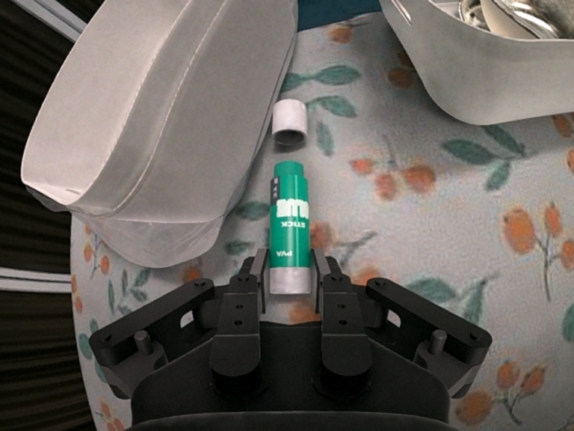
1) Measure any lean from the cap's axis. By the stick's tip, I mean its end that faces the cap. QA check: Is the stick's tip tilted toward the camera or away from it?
The tip is tilted 4° away from the camera.
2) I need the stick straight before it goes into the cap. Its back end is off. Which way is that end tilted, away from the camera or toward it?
Toward the camera.
